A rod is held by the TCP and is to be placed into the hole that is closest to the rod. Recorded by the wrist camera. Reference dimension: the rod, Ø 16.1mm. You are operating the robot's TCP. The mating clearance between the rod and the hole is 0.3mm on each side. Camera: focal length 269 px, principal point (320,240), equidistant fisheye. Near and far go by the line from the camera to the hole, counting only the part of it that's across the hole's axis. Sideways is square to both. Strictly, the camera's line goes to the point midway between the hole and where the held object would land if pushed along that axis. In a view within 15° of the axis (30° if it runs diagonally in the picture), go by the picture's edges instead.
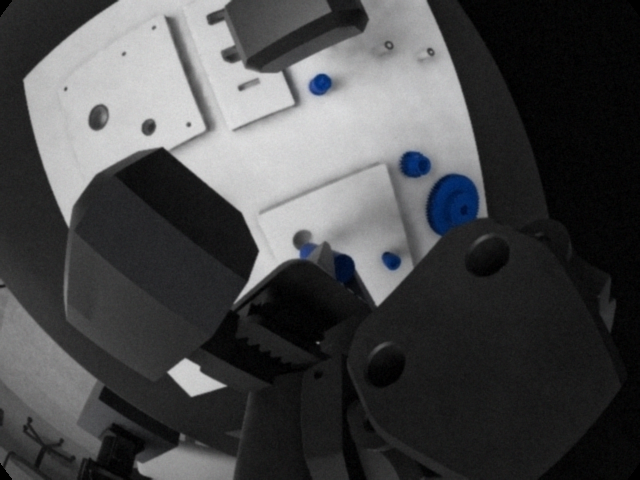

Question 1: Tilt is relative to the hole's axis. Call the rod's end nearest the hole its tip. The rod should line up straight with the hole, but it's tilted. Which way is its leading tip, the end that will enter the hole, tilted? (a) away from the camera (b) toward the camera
a

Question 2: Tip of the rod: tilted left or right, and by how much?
Left by 13°

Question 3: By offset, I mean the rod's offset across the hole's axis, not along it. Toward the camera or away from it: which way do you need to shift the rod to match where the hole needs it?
Toward
